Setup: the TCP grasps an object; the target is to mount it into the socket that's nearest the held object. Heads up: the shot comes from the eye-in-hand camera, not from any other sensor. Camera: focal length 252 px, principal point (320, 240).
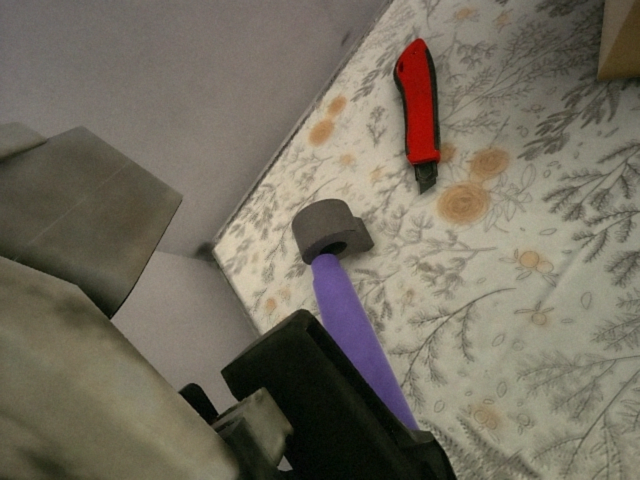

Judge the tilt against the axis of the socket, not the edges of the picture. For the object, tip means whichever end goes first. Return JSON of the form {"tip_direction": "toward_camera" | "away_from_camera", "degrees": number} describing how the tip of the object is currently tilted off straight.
{"tip_direction": "away_from_camera", "degrees": 20}
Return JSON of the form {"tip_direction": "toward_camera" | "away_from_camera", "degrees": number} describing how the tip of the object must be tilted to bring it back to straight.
{"tip_direction": "toward_camera", "degrees": 20}
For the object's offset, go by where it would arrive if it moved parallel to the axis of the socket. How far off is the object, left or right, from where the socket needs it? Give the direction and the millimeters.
12 mm left
